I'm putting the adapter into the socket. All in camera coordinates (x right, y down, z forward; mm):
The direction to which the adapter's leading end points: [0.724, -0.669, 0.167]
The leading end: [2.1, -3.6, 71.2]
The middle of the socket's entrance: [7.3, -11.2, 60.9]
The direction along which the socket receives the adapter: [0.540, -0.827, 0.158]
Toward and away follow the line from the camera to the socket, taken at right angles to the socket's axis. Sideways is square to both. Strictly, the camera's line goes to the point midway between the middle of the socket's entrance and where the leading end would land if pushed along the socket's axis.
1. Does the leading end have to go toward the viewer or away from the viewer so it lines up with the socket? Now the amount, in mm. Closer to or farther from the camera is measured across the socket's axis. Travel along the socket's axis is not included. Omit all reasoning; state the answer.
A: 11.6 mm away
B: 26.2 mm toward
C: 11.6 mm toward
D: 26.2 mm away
C
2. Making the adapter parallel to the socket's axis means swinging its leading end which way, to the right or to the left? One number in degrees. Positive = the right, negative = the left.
-14
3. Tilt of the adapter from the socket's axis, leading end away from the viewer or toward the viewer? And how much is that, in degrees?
1 degree away
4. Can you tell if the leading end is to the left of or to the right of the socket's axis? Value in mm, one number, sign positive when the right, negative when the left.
-0.2
